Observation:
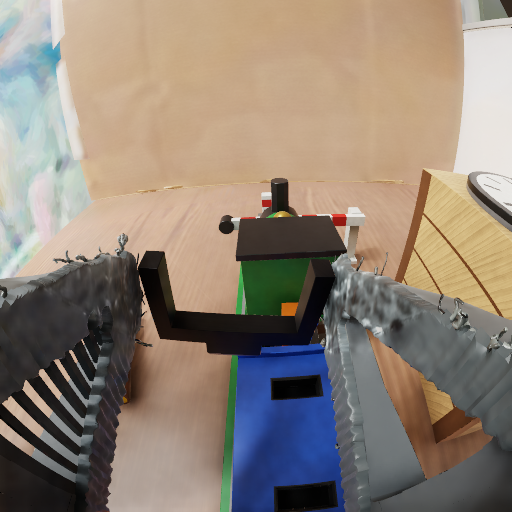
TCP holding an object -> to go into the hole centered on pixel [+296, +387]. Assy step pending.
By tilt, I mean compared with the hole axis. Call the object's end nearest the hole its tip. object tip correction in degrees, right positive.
8
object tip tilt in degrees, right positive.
-8
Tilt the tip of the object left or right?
Right
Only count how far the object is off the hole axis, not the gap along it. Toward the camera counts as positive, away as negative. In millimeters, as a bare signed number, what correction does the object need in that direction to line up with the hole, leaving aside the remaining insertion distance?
4.8
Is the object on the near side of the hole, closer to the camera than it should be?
No
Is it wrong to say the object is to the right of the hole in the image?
Yes
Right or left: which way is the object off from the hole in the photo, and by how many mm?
Left, 25.4 mm
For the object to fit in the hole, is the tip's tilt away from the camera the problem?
Yes
